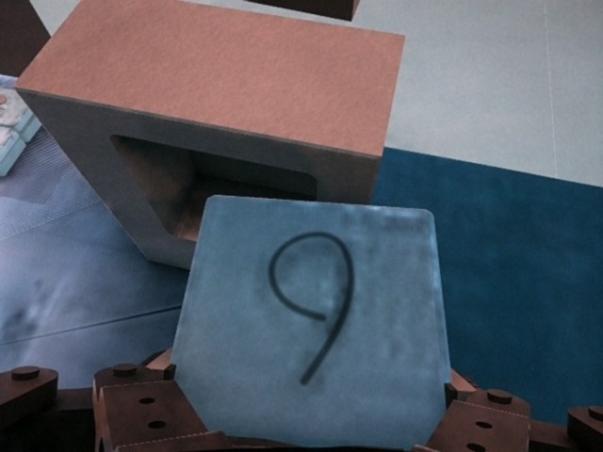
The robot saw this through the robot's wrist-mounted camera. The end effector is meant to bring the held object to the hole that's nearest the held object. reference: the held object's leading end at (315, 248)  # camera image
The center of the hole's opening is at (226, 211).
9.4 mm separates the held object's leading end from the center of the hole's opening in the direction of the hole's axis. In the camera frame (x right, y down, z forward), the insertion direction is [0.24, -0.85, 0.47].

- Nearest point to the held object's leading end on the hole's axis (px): (219, 231)
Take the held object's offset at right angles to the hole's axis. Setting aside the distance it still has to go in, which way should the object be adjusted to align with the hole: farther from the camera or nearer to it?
Farther
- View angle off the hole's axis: 64 degrees
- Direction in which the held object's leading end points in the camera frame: [0.06, -0.88, 0.47]
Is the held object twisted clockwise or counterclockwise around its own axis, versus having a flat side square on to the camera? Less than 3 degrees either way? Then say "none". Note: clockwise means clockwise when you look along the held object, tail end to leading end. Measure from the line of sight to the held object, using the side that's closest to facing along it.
none
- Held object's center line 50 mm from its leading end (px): (307, 390)
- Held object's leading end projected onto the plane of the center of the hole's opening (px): (320, 227)
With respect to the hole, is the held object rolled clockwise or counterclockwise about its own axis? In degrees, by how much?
Clockwise, 2 degrees
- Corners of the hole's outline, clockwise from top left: (105, 132), (317, 174), (313, 267), (168, 235)
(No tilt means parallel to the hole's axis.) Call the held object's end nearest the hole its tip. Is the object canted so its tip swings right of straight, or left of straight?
Left
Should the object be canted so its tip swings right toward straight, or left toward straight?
Right
